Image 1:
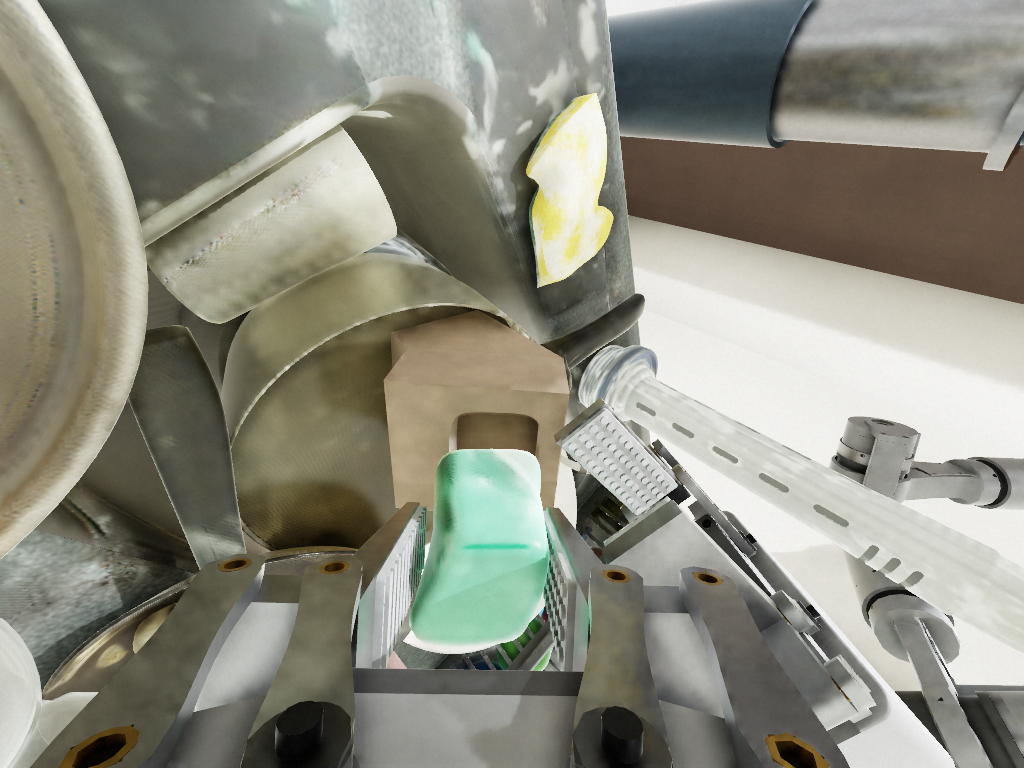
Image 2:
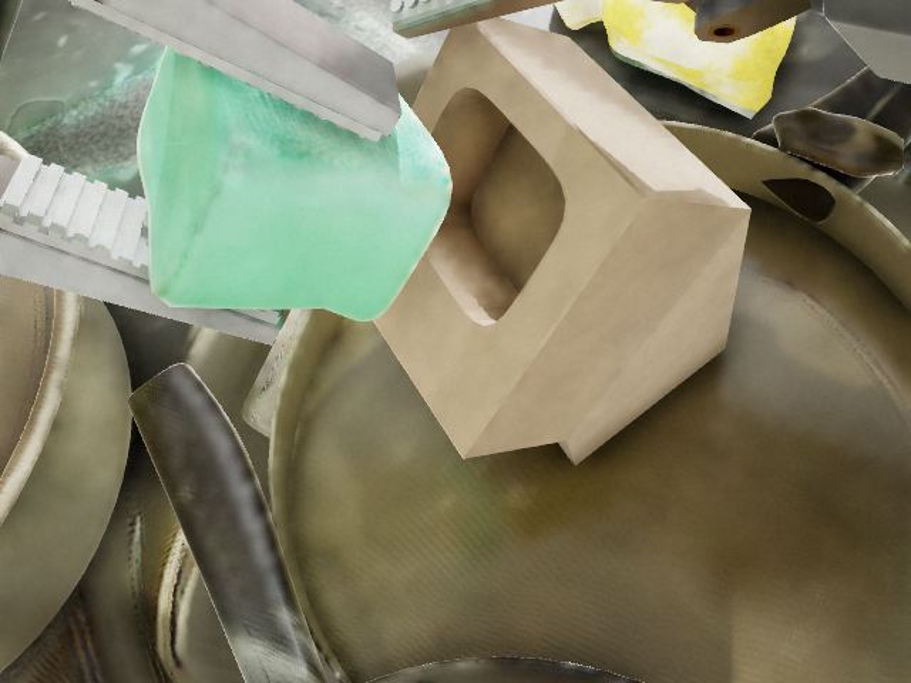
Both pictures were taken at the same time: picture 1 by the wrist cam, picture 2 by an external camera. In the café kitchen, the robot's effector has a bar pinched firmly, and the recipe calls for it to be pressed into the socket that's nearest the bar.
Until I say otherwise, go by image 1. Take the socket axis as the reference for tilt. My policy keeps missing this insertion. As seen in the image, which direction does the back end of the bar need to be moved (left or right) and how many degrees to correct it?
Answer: Left, 3 degrees

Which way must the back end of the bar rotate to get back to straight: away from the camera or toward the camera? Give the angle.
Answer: Away from the camera, 4°

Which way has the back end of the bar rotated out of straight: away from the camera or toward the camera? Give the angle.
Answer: Toward the camera, 4°

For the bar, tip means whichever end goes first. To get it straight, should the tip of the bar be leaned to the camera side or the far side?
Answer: Lean it 4° to the camera side.

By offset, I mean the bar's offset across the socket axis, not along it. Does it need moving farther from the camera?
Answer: Yes.

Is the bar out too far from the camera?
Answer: No
